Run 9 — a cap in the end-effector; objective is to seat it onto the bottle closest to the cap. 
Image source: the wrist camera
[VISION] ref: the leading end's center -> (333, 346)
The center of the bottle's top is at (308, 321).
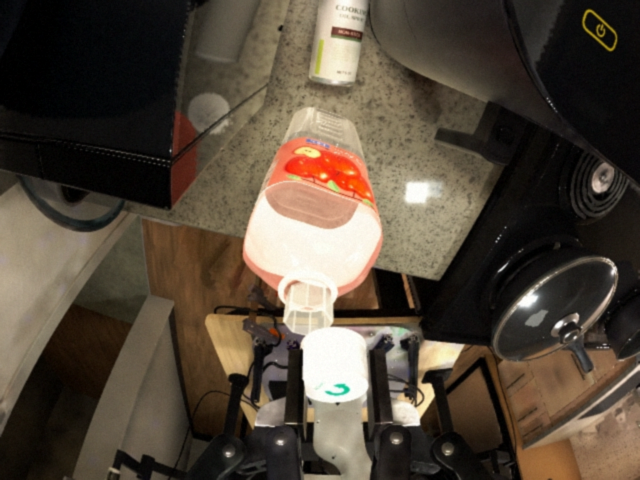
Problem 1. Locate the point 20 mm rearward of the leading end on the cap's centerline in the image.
(333, 383)

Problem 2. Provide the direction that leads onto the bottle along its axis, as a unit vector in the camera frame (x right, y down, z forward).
[0.02, -0.58, 0.81]

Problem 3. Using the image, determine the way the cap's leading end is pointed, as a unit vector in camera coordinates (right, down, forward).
[0.02, -0.57, 0.82]

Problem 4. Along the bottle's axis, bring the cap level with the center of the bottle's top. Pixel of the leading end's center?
(333, 323)
